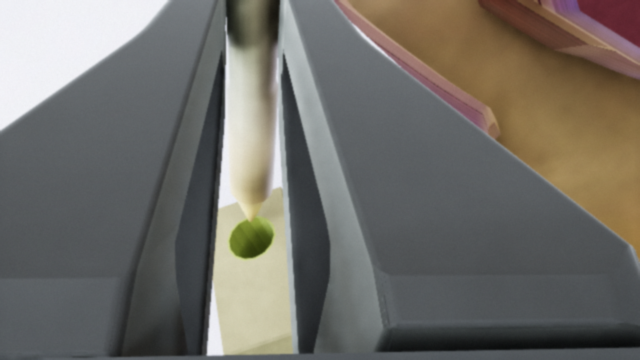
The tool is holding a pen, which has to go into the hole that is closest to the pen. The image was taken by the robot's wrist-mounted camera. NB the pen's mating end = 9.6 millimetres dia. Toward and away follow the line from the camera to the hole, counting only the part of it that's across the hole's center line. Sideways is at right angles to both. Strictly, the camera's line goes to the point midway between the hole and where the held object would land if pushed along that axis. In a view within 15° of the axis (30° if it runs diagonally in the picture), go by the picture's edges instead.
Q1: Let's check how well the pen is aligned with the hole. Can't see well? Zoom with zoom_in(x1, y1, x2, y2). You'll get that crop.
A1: zoom_in(140, 120, 290, 270)
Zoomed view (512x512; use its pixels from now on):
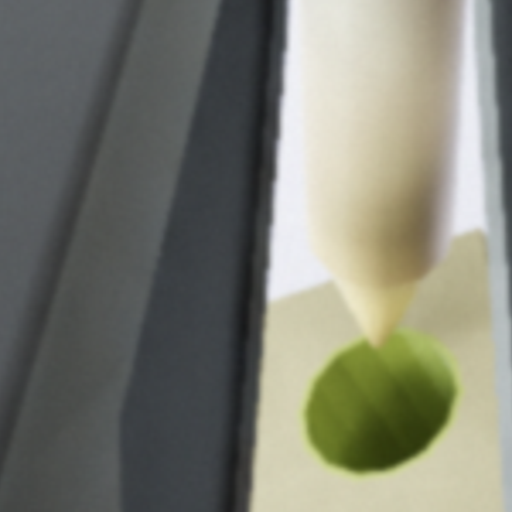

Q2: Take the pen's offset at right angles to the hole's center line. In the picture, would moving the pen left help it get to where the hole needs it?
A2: Yes

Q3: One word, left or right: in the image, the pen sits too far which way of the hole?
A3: right

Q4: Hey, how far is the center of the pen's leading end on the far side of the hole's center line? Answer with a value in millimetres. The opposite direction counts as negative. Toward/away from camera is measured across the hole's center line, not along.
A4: +3.6

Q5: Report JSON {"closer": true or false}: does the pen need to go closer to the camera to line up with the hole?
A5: {"closer": true}
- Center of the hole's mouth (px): [379, 402]
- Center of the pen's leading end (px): [378, 340]
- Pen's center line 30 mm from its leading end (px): [381, 60]
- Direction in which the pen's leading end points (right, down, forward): [-0.09, 0.59, 0.80]
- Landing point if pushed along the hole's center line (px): [384, 349]
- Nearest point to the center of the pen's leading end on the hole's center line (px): [374, 394]
